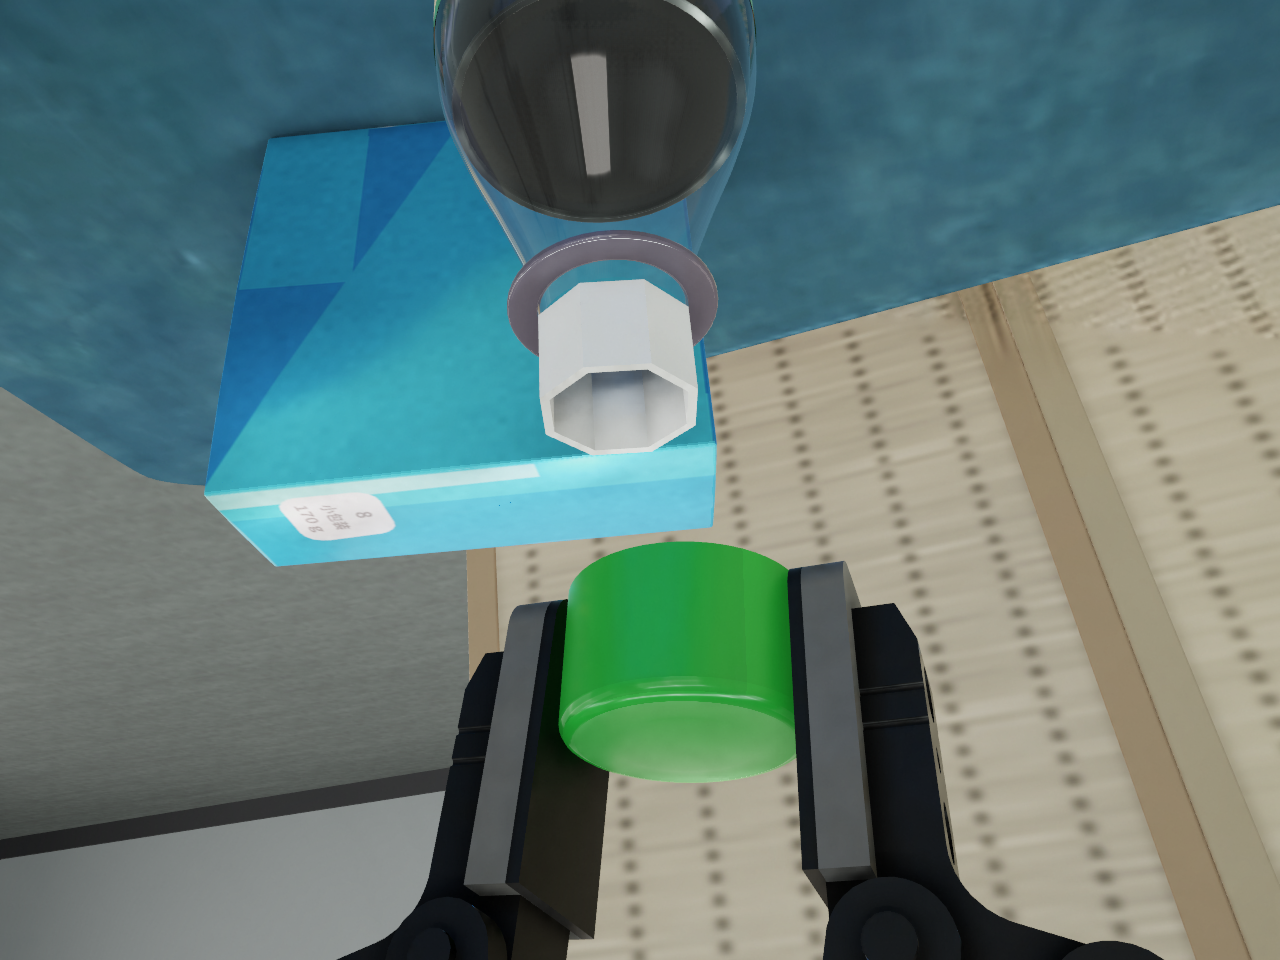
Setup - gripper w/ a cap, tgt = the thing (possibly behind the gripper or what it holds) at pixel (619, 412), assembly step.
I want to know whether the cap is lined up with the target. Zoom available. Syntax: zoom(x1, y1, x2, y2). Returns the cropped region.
zoom(330, 140, 980, 790)
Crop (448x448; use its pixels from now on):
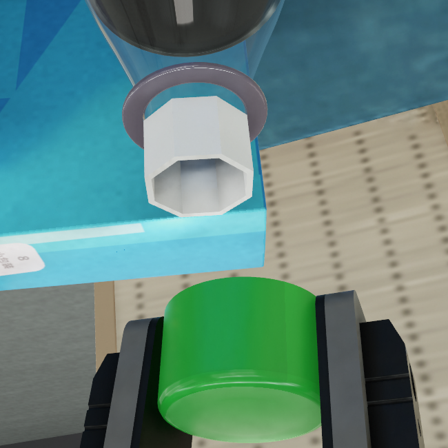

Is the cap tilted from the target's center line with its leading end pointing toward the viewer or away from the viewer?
Away

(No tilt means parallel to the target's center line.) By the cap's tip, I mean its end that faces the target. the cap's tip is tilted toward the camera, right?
no

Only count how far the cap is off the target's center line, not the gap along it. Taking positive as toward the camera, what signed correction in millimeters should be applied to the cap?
-5.5 mm

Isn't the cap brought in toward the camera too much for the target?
Yes

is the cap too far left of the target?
no

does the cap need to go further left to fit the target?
yes
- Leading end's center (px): [245, 319]
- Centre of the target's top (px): [199, 187]
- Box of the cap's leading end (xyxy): [164, 276, 326, 354]
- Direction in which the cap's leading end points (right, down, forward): [0.03, -0.82, 0.57]
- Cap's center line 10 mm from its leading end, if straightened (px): [250, 369]
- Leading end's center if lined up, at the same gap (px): [209, 333]
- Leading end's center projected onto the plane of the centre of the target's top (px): [231, 170]
